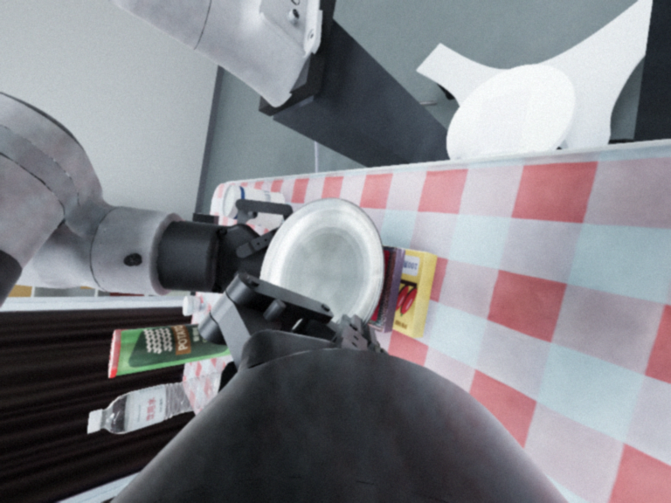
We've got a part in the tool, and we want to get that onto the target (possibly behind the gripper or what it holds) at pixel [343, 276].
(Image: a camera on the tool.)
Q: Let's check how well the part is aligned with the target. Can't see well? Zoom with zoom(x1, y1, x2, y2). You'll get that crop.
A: zoom(210, 140, 500, 430)
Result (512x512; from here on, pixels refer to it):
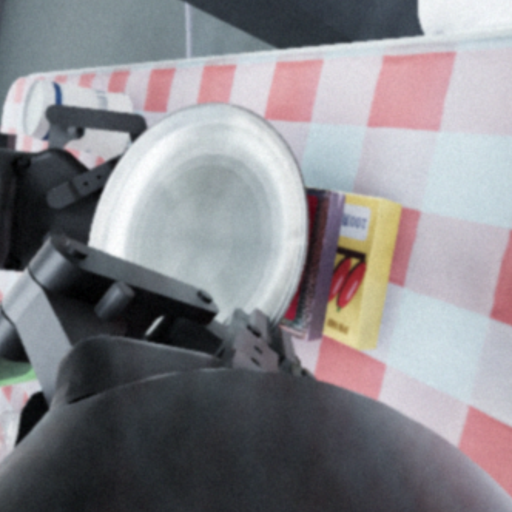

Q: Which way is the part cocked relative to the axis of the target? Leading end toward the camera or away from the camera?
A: Away

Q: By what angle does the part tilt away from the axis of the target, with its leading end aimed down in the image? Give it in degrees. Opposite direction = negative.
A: 9

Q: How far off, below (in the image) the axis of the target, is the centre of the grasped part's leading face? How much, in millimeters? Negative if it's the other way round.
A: 1.4

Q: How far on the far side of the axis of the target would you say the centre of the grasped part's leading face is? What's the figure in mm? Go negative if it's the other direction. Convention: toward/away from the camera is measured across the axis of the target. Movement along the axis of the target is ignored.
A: -19.2

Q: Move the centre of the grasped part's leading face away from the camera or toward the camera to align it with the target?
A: Away

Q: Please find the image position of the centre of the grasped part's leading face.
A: (197, 241)

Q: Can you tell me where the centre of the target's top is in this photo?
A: (235, 241)

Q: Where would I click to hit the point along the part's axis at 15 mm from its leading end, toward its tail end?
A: (176, 235)

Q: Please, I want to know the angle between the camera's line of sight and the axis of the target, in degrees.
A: 45°

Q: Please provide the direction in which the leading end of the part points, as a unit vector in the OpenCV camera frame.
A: [0.61, 0.26, 0.75]

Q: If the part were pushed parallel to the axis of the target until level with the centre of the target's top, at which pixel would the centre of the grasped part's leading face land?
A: (258, 244)
